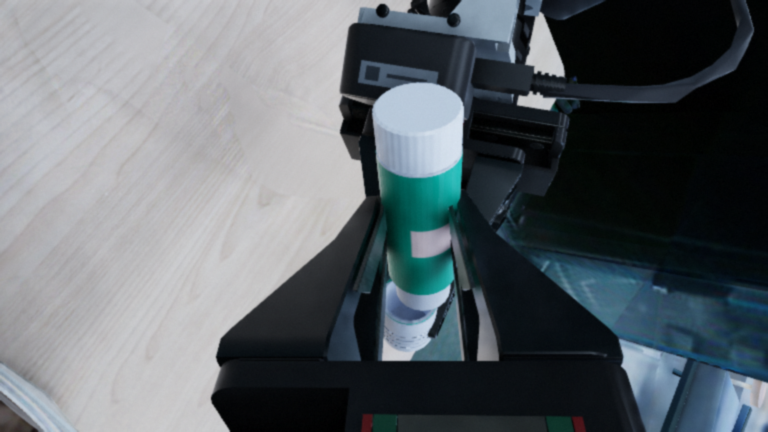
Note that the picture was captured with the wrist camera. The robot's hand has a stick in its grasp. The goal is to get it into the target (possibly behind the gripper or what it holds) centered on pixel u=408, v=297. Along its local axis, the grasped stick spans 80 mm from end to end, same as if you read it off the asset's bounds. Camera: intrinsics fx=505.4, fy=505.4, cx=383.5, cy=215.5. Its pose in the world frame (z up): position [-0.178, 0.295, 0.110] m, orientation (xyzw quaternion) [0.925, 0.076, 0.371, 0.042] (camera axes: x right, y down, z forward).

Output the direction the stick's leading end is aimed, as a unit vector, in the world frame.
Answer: [0.63, -0.68, -0.38]
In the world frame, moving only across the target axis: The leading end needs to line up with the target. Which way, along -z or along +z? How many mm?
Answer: -z, 8 mm
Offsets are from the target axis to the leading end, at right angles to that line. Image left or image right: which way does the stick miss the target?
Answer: Image right
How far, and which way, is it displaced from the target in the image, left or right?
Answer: 5 mm right
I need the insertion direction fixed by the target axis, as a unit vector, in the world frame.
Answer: [0.62, -0.62, -0.48]
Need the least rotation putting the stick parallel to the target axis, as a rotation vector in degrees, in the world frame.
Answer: [5, 4, 2]
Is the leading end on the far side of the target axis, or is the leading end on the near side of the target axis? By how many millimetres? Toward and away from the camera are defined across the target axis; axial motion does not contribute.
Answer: near side, 9 mm
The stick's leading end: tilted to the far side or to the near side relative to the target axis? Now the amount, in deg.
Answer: near side, 6 degrees
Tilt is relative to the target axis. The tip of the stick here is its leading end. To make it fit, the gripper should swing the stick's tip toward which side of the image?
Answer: Left
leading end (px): (422, 287)
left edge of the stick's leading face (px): (396, 286)
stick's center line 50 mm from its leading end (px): (420, 190)
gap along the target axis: 26 mm
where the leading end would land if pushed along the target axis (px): (419, 318)
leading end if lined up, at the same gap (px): (411, 265)
